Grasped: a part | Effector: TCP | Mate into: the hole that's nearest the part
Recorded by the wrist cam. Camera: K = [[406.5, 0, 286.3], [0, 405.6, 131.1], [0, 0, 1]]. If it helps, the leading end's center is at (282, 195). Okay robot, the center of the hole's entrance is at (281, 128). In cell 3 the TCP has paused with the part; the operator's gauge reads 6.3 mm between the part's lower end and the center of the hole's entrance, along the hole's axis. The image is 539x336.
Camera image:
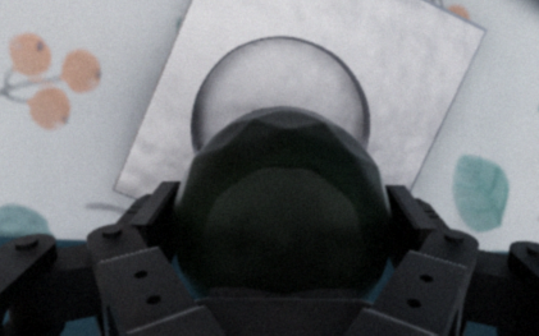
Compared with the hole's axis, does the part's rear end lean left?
yes
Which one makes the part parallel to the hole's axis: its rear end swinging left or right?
right
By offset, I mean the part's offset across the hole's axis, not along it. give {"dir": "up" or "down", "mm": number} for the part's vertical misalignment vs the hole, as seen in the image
{"dir": "down", "mm": 29.0}
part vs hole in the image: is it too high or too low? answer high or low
low
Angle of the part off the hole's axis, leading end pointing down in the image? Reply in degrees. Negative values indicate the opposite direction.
4.6
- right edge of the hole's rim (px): (370, 127)
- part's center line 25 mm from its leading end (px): (283, 208)
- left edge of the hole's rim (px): (189, 129)
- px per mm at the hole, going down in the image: 2.2
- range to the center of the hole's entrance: 18.1 cm
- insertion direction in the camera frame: [-0.09, -0.12, 0.99]
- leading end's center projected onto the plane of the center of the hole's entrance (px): (281, 191)
